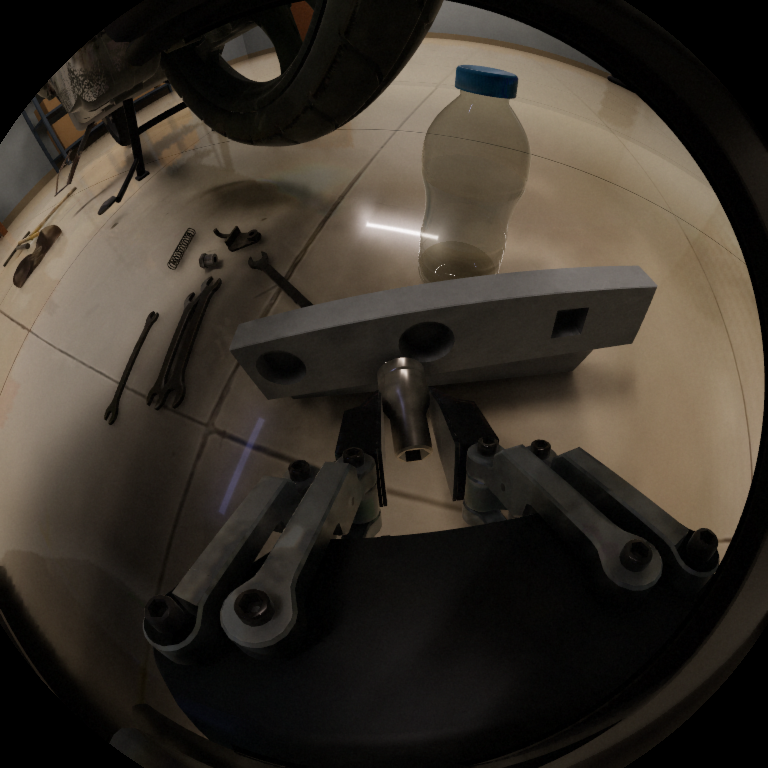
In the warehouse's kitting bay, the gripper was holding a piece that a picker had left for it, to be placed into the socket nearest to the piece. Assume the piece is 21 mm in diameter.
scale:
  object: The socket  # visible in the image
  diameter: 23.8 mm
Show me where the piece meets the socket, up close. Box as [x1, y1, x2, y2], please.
[290, 280, 480, 470]
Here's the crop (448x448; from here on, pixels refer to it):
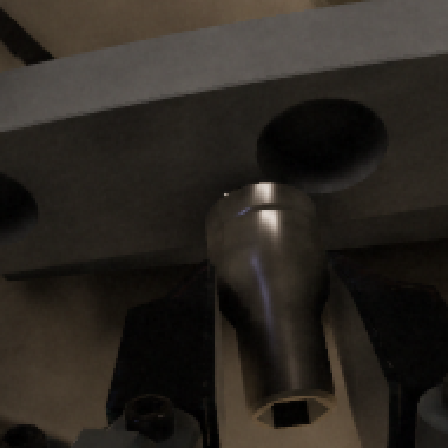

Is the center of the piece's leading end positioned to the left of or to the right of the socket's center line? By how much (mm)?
left, 13.1 mm

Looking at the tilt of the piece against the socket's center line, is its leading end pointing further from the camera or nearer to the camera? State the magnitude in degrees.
nearer, 2 degrees

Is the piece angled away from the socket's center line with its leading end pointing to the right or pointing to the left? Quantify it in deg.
left, 3 degrees

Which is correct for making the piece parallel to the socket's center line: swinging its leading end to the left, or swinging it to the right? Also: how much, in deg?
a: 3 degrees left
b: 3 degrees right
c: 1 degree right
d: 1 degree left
b

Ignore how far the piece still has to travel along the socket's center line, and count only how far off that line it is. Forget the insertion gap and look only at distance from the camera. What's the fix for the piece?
Move it toward the camera.

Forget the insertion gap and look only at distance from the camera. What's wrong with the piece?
Too far from the camera.
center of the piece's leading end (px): (259, 212)
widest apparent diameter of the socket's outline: 134 px
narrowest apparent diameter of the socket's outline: 94 px
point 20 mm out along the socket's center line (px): (338, 236)
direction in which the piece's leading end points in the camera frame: [-0.10, -0.79, 0.60]
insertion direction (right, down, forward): [-0.04, -0.79, 0.62]
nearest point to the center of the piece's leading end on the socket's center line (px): (323, 153)
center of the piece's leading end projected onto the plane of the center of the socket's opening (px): (259, 207)
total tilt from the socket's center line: 3 degrees
